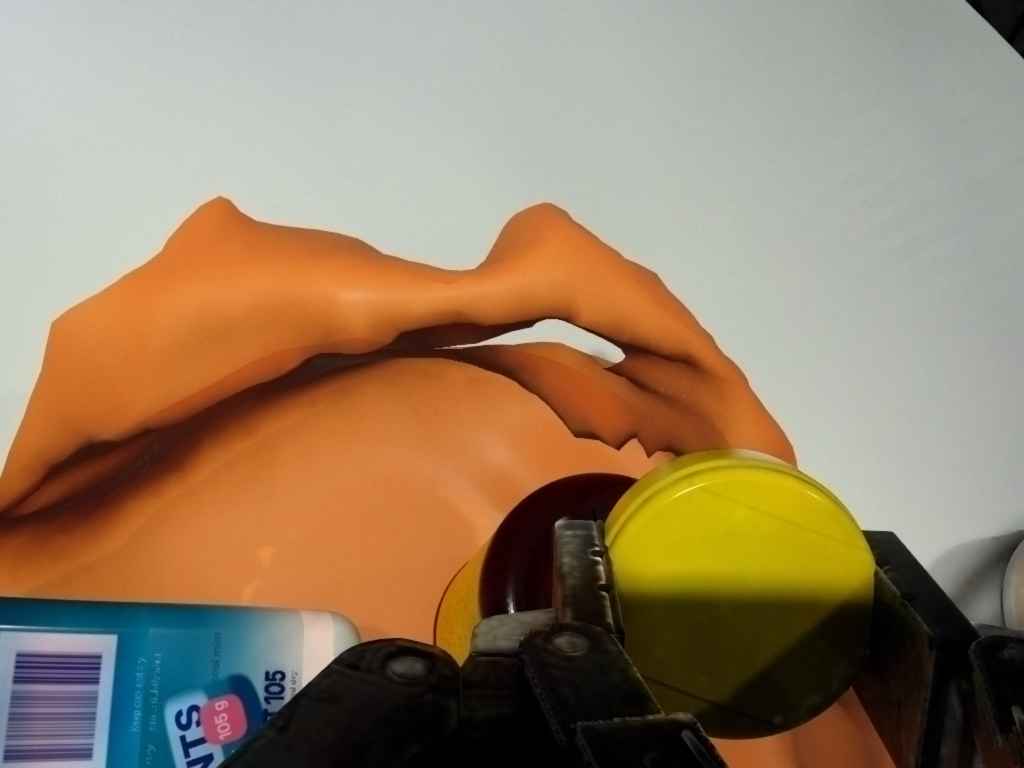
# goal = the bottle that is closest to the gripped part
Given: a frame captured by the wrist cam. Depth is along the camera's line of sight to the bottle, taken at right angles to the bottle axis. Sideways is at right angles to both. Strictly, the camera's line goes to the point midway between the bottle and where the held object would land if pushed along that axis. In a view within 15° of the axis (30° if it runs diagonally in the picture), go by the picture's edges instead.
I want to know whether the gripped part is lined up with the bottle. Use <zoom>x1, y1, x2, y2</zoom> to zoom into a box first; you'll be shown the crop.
<zoom>460, 308, 920, 768</zoom>
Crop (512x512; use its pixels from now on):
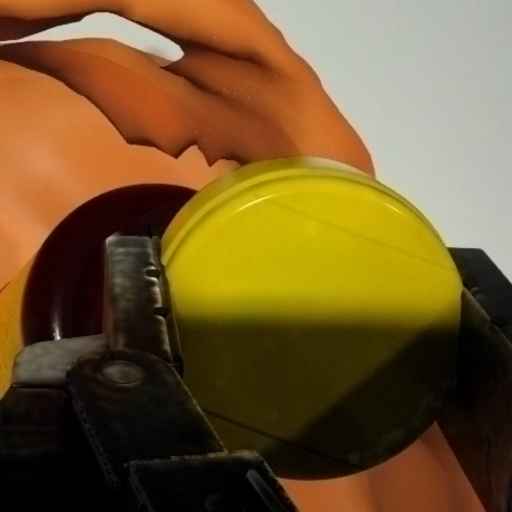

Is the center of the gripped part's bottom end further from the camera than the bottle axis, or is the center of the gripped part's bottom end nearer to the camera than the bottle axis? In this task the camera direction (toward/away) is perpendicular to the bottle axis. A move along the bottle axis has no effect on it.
Further

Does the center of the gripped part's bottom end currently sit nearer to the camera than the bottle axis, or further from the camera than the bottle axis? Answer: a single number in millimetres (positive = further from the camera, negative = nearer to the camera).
3.2

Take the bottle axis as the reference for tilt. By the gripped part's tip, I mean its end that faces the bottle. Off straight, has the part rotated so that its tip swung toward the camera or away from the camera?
Away from the camera

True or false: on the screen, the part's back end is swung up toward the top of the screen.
False
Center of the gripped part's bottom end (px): [292, 298]
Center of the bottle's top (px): [208, 299]
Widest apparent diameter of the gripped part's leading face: 292 px
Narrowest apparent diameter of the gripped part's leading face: 278 px
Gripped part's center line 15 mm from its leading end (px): [313, 335]
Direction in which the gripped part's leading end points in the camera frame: [0.02, -0.14, 0.99]
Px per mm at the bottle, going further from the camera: 6.1
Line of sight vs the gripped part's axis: 20°
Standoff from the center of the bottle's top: 22.1 mm
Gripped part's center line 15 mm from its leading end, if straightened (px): [336, 279]
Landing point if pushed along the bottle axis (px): [240, 321]
